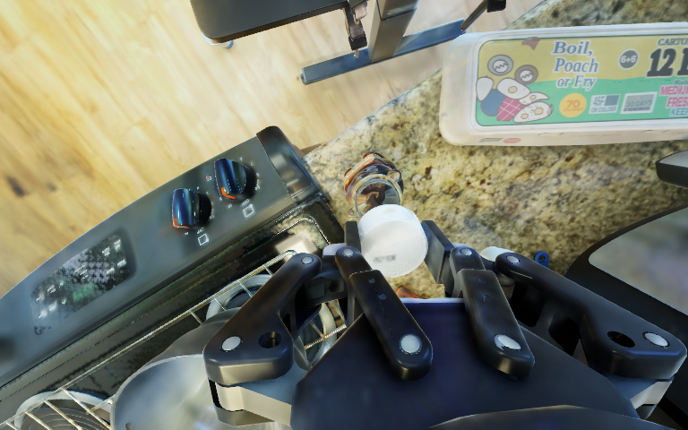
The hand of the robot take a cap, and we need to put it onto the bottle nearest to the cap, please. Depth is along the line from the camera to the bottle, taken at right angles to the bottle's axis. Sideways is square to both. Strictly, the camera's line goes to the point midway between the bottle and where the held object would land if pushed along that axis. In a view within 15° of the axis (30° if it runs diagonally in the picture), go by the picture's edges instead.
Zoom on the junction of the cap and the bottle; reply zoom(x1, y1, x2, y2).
zoom(300, 150, 440, 290)
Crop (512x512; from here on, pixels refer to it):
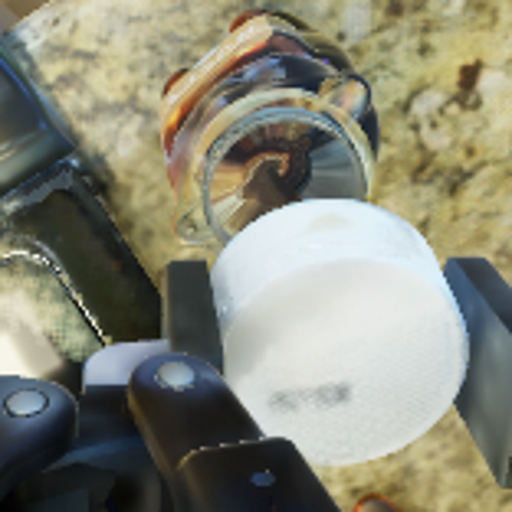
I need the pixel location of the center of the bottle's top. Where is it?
[286, 197]
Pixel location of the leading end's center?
[321, 305]
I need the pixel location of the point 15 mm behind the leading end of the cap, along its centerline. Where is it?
[336, 354]
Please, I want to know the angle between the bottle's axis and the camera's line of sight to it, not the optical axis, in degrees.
15°
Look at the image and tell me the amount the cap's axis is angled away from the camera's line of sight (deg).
33°
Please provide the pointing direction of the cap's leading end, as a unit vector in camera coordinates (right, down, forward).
[-0.02, -0.46, 0.89]
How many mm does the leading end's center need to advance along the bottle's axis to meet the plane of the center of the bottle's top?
Can't tell exactly from this far: probably 22 to 43 mm. A closer look would help.
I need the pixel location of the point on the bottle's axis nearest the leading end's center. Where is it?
[306, 253]
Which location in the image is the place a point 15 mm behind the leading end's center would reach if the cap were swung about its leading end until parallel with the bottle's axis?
[333, 338]
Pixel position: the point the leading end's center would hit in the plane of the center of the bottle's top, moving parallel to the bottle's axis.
[299, 241]
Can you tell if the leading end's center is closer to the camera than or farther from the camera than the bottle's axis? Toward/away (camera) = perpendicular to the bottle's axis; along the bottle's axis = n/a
Farther
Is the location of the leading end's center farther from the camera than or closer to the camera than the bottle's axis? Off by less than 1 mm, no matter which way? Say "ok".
Farther
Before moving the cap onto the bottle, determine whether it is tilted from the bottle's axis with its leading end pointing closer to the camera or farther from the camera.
Closer
